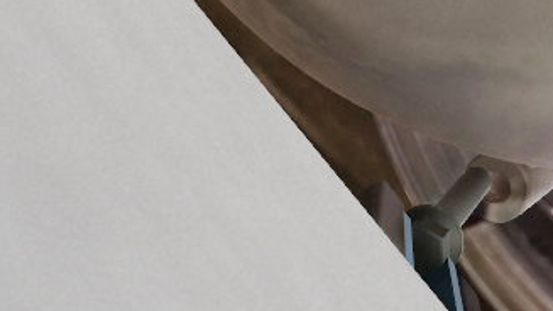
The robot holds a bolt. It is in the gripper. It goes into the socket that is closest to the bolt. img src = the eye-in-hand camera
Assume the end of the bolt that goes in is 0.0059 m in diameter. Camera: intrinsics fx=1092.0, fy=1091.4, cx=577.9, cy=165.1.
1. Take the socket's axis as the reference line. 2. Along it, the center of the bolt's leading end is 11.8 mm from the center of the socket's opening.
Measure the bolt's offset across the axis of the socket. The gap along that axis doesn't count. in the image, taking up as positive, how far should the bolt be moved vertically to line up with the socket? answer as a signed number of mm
-4.5 mm
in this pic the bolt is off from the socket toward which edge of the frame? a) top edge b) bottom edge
a
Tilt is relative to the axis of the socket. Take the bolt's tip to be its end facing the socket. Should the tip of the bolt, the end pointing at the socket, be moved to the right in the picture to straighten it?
Yes
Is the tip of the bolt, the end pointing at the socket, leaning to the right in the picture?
No
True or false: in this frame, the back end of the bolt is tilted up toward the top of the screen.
False
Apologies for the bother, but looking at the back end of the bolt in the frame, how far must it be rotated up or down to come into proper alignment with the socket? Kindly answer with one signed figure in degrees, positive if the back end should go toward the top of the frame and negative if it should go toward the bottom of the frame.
+4°
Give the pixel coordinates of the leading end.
(477, 180)
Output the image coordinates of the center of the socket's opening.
(494, 188)
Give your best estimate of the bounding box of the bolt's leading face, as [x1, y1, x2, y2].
[462, 165, 491, 194]
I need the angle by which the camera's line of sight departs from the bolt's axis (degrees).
22°
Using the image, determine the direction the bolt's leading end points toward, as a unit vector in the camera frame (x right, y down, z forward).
[0.15, -0.28, 0.95]
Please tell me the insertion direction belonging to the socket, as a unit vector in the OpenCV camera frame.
[0.25, -0.21, 0.95]
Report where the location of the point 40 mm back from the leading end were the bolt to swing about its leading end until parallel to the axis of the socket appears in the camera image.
(395, 235)
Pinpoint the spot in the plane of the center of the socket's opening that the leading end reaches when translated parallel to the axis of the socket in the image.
(496, 167)
